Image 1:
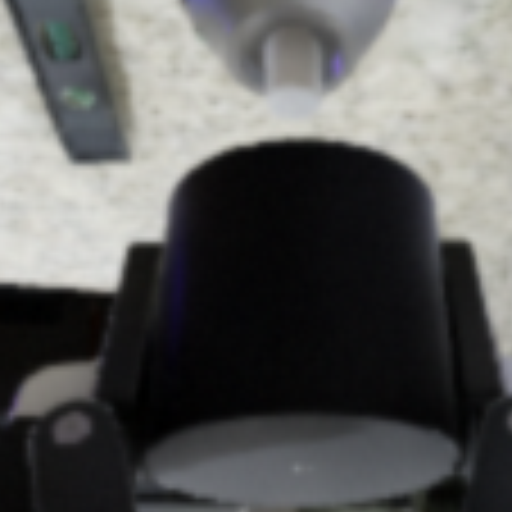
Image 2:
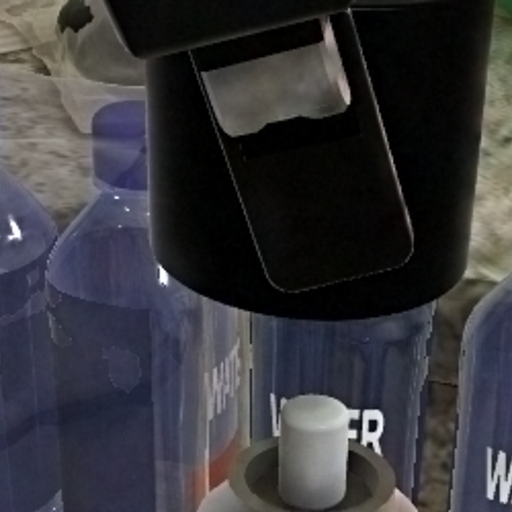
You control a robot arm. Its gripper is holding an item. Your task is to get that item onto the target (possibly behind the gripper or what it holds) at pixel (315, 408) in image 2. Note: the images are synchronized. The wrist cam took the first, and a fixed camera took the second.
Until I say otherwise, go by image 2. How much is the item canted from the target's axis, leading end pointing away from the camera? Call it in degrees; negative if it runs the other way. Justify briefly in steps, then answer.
If it were straight, the item would be seen about 66° from end-on
It's seen about 64° from end-on
Its rear end leans 66 - 64 = 2° towards the camera, so its leading end points away from the camera
So: 2

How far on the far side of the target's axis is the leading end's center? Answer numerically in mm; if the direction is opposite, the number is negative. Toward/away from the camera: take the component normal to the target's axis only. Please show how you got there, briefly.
Image 2: leading end at x=311, y=244, target at x=315, y=408
Image 1: leading end at x=302, y=220, target at x=294, y=105
Let g be the gap along the axis, d the offset away from image 2's camera, and s the offset to the right in image 2
s ≈ -1.7 mm
In image 2 it looks 26.4 mm out along the axis: 0.87 g + 0.5 d = 26.4
In image 1 it looks 0.8 mm across the axis (right is positive): 1.0 d - 0.03 s = 0.8
Solving: g = 29.9 mm, d = 0.7 mm
So: 0.7
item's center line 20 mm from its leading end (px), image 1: x=303, y=315
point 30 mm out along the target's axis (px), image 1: x=299, y=225
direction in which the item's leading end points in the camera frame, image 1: [-0.03, -0.84, 0.54]
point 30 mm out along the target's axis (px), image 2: x=321, y=247
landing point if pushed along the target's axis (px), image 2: x=305, y=405
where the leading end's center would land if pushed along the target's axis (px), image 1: x=297, y=99
